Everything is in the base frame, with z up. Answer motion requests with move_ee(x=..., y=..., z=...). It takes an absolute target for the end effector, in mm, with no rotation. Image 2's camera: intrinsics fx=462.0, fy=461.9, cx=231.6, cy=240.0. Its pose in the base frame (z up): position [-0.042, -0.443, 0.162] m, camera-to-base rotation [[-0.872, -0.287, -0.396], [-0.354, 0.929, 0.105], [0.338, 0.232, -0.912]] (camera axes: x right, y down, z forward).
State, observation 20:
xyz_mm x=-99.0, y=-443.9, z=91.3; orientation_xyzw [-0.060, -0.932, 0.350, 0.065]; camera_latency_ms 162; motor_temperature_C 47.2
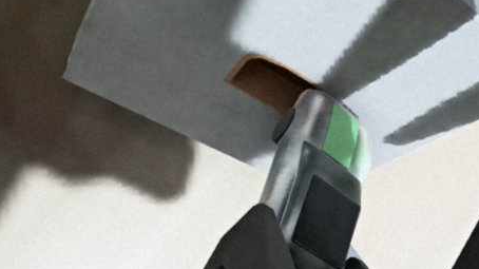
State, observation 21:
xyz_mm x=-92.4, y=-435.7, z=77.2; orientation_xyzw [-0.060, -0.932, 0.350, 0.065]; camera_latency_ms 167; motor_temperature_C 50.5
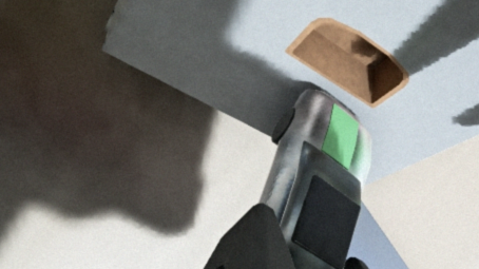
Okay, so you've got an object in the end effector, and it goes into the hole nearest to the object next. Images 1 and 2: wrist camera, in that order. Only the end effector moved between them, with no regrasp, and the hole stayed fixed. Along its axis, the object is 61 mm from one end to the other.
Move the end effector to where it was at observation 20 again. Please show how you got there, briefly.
Now at x=-92.4, y=-435.7, z=77.2
Move by x=-6.6, y=-8.2, z=14.1
x: -92.4 - 6.6 = -99.0
y: -435.7 - 8.2 = -443.9
z: 77.2 + 14.1 = 91.3
=> move_ee(x=-99.0, y=-443.9, z=91.3)
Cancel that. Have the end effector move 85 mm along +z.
move_ee(x=-92.4, y=-435.7, z=162.2)
